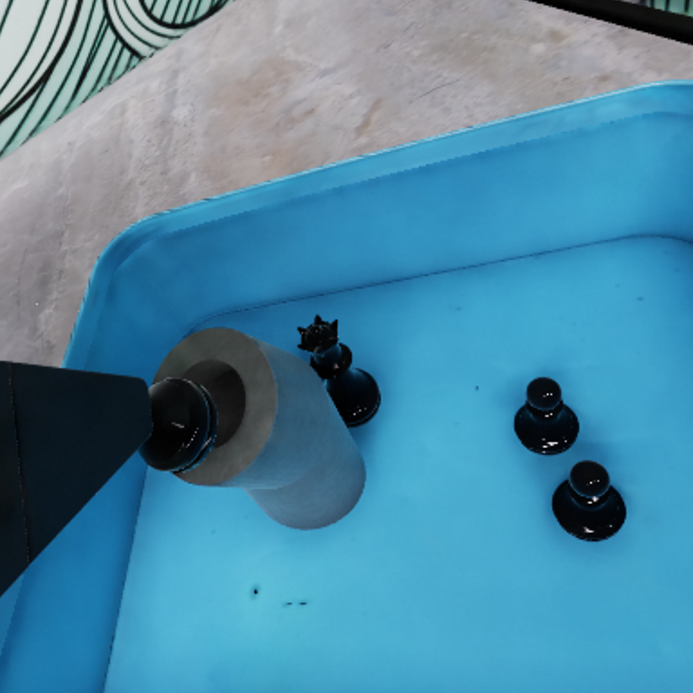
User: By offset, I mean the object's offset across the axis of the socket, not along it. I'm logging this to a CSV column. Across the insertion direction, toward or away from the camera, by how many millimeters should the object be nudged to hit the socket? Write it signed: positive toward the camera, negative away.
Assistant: -3.4

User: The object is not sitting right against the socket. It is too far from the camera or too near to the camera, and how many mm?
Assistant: Too near to the camera, by 3.4 mm.

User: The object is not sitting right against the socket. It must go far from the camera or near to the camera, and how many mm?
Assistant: Far from the camera, by 3.4 mm.

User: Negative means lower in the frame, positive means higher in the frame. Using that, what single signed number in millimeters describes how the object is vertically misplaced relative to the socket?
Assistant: -5.9 mm

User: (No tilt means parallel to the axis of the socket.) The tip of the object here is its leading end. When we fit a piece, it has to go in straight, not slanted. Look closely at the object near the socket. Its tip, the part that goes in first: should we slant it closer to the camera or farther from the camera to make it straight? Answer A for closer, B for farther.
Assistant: B
